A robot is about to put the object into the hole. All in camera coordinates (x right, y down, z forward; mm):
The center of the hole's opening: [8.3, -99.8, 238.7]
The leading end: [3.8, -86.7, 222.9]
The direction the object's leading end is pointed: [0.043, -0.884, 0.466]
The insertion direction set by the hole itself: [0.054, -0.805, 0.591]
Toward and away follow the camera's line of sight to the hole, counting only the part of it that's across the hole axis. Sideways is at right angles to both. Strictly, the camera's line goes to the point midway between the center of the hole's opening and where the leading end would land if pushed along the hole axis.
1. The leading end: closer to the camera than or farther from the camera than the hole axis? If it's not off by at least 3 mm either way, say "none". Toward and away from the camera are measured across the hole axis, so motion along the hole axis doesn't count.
Closer

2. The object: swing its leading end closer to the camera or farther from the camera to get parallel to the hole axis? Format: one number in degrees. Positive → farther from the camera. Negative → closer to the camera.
9

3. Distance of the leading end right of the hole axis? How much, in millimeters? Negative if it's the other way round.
-3.6

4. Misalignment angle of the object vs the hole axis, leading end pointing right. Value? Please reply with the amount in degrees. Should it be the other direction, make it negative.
-1
